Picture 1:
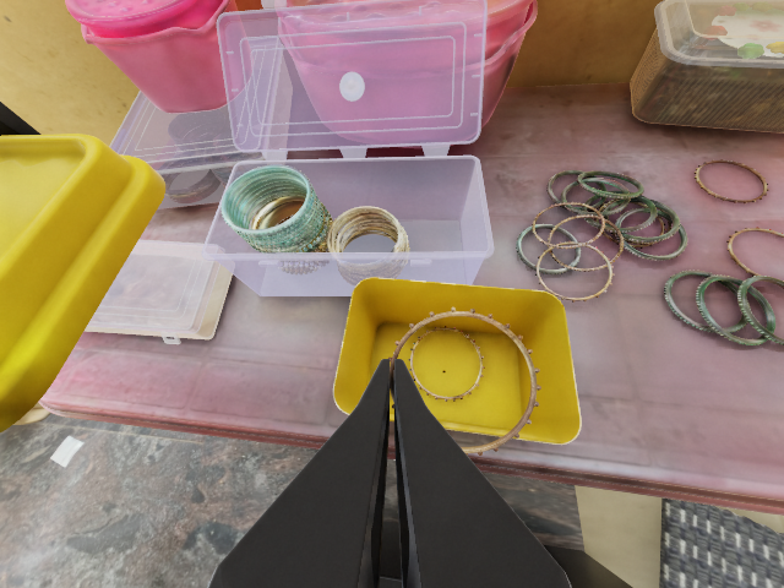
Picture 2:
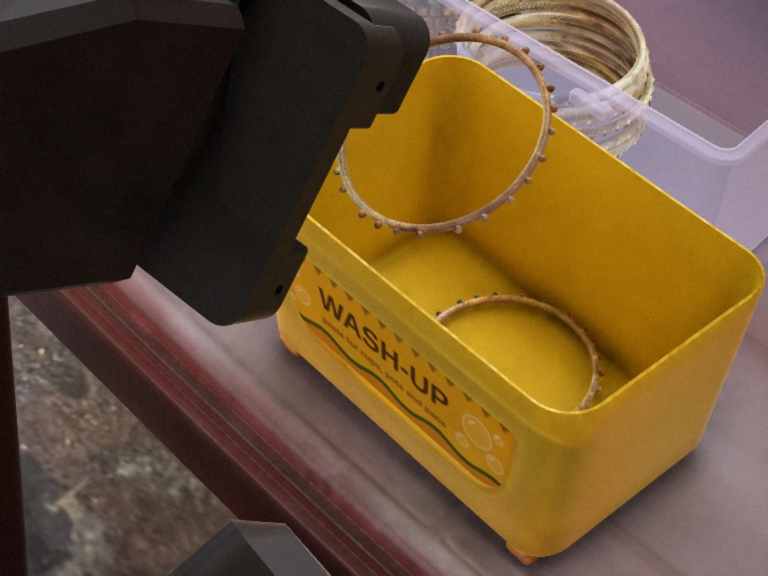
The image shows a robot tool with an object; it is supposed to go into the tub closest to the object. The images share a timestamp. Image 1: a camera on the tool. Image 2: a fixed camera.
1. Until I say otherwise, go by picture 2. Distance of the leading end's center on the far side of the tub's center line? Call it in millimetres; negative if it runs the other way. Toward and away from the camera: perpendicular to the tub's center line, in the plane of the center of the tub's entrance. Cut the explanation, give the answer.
-18.0

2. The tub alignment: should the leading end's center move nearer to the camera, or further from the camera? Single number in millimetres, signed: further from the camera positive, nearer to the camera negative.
18.0
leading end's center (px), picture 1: (459, 381)
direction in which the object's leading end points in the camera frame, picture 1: [0.19, -0.05, 0.98]
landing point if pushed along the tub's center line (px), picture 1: (448, 394)
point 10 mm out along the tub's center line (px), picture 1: (453, 343)
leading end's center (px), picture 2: (444, 133)
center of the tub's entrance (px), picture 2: (503, 217)

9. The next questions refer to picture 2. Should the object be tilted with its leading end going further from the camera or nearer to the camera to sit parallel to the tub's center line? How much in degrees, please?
20 deg nearer

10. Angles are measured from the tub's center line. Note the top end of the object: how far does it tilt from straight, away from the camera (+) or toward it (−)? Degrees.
-20°
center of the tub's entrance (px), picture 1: (451, 348)
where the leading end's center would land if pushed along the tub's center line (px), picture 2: (435, 258)
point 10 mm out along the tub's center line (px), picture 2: (506, 189)

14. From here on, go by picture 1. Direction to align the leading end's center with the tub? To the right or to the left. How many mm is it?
3.7 mm right

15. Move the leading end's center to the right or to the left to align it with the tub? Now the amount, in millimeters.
3.7 mm right

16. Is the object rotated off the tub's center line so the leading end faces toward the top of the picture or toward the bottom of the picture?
up
